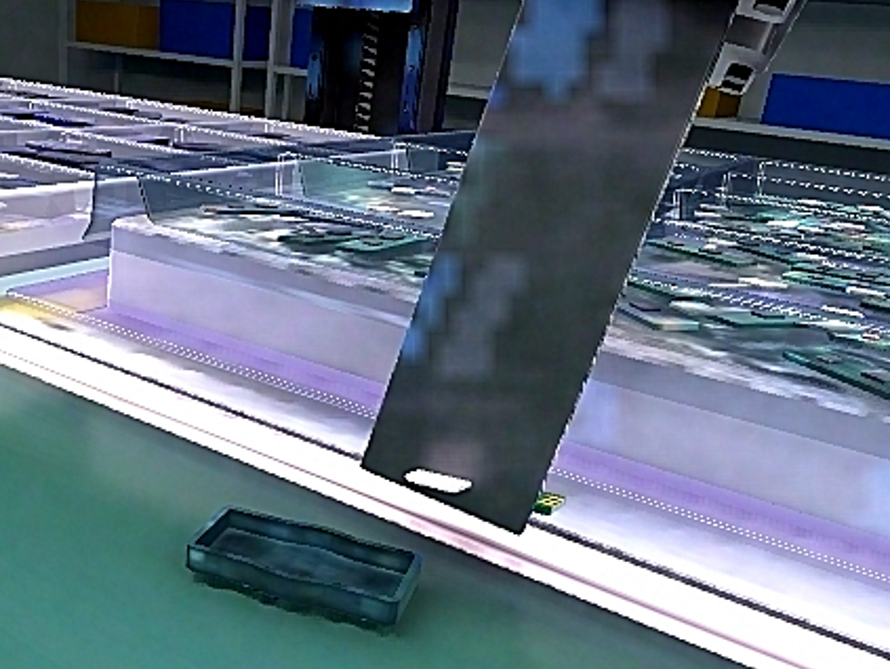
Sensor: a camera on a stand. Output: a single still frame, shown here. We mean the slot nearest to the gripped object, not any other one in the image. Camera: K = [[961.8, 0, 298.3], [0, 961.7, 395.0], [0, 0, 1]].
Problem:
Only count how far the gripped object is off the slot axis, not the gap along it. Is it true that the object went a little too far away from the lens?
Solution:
Yes
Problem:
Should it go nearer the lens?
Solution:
Yes
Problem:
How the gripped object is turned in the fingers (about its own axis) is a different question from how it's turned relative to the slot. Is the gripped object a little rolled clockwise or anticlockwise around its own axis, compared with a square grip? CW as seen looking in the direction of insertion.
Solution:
clockwise
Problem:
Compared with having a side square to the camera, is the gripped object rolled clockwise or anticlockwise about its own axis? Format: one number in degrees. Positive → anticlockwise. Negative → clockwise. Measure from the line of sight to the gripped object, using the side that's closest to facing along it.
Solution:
-16
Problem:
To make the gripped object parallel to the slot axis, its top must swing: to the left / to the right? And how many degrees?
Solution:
left, 3°
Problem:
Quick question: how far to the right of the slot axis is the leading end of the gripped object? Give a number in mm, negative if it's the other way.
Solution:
23
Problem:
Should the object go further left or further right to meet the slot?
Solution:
left
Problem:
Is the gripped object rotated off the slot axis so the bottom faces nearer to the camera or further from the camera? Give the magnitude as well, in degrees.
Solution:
nearer, 13°
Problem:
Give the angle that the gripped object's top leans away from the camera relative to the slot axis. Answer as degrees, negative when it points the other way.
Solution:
13
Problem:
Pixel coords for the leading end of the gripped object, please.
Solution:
(466, 486)
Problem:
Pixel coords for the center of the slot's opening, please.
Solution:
(305, 550)
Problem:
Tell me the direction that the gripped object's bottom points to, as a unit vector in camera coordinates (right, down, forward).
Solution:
[-0.17, 0.98, 0.14]
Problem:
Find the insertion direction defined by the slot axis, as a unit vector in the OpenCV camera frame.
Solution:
[-0.09, 0.93, 0.36]
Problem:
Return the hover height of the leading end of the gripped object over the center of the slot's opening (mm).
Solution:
9 mm
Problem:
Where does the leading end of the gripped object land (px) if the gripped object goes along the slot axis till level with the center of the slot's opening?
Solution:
(457, 537)
